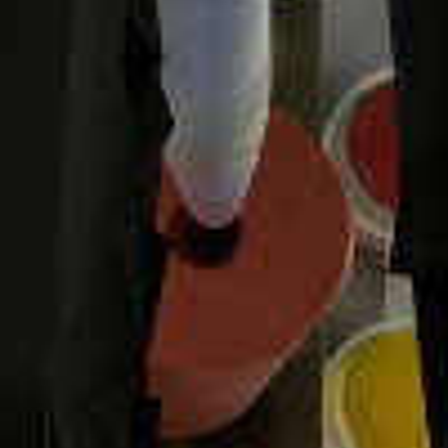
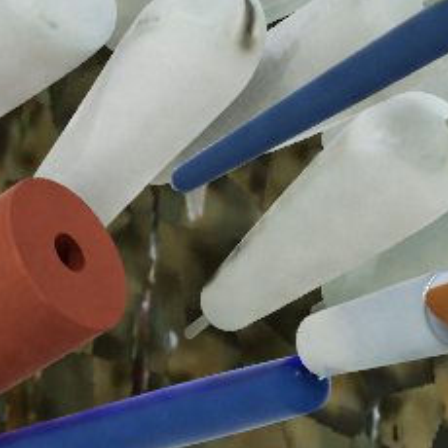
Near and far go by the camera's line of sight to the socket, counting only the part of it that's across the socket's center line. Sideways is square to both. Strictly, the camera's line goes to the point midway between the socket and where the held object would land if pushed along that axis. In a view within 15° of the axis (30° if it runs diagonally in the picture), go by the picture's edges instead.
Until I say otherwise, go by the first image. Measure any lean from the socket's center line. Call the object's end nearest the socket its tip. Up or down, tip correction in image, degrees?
Up 4.5°
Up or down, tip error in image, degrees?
Down 4.5°
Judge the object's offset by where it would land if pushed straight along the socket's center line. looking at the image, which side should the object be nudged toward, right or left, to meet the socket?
left
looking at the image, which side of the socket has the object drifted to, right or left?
right
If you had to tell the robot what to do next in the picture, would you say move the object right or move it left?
I'd say move it left.
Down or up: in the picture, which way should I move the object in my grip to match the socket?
down
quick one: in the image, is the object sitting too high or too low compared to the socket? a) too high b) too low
a
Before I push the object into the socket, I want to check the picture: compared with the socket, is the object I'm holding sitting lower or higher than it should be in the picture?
higher
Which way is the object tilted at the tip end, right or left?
Left
